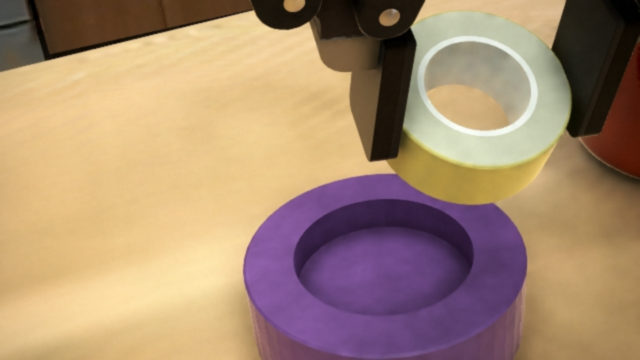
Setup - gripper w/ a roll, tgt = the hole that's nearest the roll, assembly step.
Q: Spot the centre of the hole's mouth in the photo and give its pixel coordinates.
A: [382, 252]

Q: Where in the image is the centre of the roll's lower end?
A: [460, 126]

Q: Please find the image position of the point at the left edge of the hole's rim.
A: [293, 254]

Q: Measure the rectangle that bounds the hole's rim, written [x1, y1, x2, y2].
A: [293, 199, 473, 315]

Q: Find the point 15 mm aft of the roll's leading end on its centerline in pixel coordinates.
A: [474, 92]

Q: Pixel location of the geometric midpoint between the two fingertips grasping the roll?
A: [469, 127]

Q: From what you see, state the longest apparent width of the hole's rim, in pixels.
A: 180 px

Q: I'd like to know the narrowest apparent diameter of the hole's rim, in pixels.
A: 116 px

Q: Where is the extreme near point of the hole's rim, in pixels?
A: [381, 315]

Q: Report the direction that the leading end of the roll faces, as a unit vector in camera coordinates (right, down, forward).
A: [-0.08, 0.48, 0.87]

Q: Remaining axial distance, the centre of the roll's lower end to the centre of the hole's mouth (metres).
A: 0.0418 m

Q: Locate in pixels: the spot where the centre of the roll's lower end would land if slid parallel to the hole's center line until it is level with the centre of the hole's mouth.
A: [460, 253]

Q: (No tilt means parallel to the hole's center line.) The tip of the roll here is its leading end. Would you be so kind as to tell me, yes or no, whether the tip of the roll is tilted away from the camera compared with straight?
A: Yes

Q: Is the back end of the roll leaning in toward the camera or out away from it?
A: toward

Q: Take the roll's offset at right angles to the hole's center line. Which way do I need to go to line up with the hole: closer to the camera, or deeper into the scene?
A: Deeper into the scene.

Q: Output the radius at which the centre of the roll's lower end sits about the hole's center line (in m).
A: 0.0217 m
